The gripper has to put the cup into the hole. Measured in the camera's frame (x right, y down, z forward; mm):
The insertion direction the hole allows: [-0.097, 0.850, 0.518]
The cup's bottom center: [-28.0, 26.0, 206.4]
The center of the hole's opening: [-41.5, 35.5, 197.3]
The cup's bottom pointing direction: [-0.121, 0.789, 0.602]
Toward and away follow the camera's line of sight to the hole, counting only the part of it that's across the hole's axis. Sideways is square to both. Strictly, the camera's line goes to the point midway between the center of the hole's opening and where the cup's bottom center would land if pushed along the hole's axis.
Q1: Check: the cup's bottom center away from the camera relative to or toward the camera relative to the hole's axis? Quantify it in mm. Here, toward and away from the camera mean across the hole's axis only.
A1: 11 mm away
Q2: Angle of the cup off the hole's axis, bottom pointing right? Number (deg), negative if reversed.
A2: -1
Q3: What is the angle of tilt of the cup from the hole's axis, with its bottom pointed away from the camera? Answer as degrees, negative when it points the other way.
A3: 6
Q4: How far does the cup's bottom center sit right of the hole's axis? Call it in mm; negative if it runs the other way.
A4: 15
